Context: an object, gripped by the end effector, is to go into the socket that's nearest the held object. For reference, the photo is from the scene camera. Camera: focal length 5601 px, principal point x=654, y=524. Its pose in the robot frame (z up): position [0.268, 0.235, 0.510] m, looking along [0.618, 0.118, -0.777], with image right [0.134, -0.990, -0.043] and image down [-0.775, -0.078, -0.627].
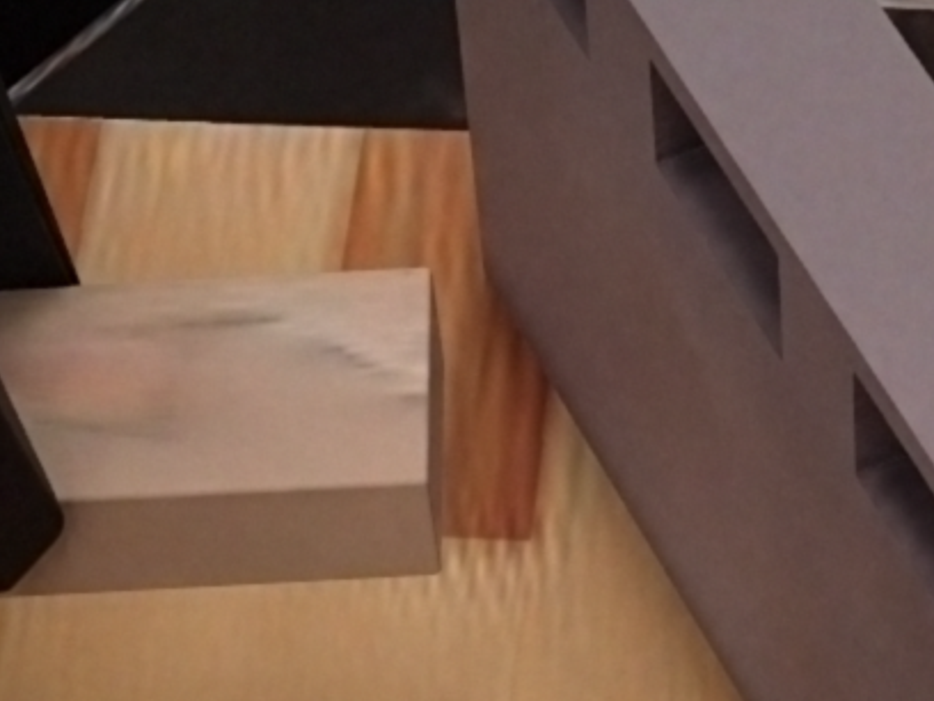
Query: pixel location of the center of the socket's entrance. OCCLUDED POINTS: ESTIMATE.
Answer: x=715, y=209

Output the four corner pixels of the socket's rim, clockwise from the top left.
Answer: x=648, y=56, x=778, y=255, x=783, y=363, x=656, y=165

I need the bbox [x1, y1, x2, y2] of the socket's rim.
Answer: [648, 56, 783, 363]

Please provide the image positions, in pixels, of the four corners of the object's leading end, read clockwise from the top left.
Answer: x=432, y=264, x=445, y=361, x=441, y=577, x=428, y=480

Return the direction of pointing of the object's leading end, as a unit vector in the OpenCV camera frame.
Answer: [1.00, -0.05, -0.04]

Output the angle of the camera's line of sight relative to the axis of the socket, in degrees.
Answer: 75°

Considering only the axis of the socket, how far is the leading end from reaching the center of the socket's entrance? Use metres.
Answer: 0.0366 m

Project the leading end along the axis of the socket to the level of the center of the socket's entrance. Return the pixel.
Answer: x=768, y=293

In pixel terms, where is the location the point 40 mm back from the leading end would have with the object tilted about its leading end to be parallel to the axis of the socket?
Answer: x=63, y=561

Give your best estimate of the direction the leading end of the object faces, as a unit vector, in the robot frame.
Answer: [0.15, -0.99, 0.02]

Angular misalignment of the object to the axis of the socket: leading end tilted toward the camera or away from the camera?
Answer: toward

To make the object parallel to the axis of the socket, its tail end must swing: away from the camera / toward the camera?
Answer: toward

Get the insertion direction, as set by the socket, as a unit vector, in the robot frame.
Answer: [0.54, -0.84, 0.00]

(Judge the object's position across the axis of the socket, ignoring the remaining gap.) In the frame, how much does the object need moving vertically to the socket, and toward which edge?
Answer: 9.9 mm, toward the top edge

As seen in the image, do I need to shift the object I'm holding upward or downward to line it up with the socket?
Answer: upward

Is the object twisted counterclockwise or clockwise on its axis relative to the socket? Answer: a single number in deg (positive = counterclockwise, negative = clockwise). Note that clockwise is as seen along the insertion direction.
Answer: +2

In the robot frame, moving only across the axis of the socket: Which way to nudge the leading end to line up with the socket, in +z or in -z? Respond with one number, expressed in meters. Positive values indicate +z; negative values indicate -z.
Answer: +0.0004

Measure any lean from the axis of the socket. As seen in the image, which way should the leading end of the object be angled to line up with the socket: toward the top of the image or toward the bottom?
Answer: top

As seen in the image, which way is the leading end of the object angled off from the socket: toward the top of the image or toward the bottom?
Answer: bottom

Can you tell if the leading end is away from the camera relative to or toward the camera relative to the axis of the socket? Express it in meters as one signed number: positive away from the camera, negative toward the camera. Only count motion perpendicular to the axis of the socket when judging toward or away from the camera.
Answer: -0.0075

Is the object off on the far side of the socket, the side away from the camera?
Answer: No
